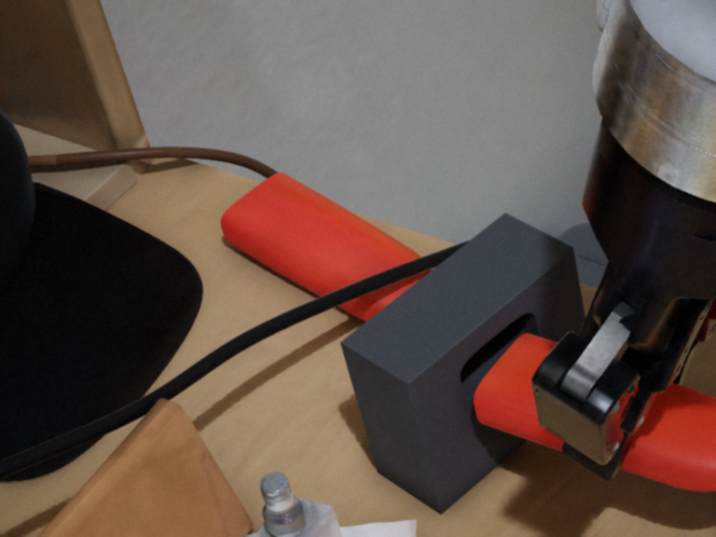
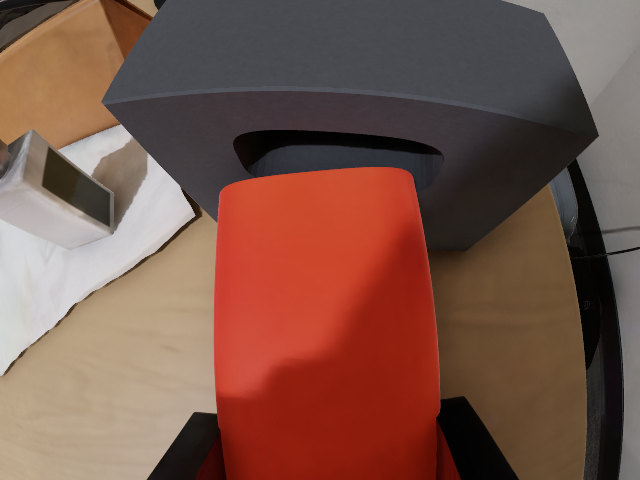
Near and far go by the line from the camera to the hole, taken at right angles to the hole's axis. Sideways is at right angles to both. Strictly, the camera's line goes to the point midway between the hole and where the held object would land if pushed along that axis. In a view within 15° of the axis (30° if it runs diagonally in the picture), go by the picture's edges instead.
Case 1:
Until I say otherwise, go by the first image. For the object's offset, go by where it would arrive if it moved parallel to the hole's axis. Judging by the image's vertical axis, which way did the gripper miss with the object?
Down
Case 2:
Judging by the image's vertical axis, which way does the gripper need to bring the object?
Up
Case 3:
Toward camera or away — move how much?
2.7 mm toward the camera.
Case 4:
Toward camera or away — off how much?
2.7 mm away from the camera.
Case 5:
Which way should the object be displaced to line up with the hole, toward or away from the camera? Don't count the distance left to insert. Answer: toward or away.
toward
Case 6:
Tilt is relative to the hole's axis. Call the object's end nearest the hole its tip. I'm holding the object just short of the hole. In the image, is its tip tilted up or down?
Down
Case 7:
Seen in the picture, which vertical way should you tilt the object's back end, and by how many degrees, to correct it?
Down, 10°
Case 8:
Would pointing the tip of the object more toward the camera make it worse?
Yes
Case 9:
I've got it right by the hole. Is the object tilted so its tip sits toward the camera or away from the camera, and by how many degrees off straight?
Tip toward the camera, 3°
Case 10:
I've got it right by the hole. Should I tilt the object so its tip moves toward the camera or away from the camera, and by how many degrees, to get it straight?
Tip away from the camera, 3°
